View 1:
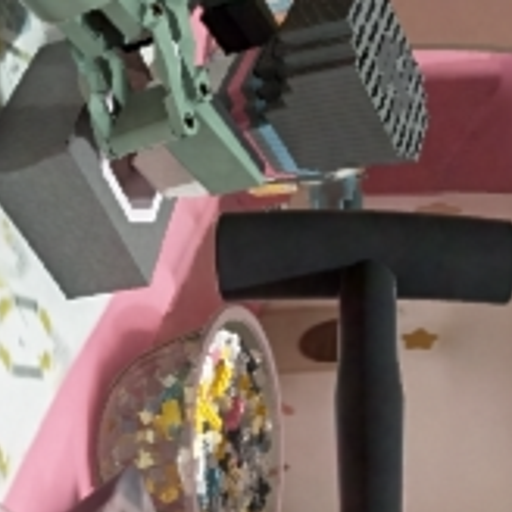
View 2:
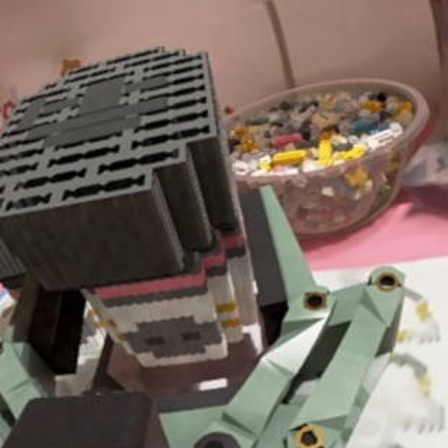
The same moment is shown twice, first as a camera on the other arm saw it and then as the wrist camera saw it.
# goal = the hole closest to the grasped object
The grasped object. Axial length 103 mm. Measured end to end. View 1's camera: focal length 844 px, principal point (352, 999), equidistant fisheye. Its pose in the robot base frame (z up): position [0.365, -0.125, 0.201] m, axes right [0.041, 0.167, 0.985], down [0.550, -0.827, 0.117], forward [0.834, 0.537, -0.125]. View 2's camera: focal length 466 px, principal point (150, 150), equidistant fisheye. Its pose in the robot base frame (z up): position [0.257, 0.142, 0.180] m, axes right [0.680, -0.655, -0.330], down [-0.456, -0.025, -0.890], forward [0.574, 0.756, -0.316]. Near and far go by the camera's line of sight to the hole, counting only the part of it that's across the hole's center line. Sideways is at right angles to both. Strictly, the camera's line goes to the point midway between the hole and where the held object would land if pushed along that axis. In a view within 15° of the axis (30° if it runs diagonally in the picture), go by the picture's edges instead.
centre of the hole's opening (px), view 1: (138, 144)
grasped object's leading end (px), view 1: (166, 140)
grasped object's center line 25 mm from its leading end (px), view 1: (217, 126)
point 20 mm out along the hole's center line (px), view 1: (182, 137)
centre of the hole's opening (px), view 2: (194, 332)
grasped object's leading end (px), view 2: (185, 311)
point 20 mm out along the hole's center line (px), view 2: (181, 299)
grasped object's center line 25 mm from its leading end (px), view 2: (170, 274)
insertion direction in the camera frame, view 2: [0.33, 0.89, 0.32]
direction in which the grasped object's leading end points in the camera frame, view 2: [0.28, 0.81, 0.52]
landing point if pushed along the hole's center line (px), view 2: (193, 331)
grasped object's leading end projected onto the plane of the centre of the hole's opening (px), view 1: (139, 145)
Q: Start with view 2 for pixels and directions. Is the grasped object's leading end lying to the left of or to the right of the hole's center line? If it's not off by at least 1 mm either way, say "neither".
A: neither
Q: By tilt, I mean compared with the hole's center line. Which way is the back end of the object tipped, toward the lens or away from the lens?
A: Toward the lens
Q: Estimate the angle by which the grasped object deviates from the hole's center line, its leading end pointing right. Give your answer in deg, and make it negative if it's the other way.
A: 0
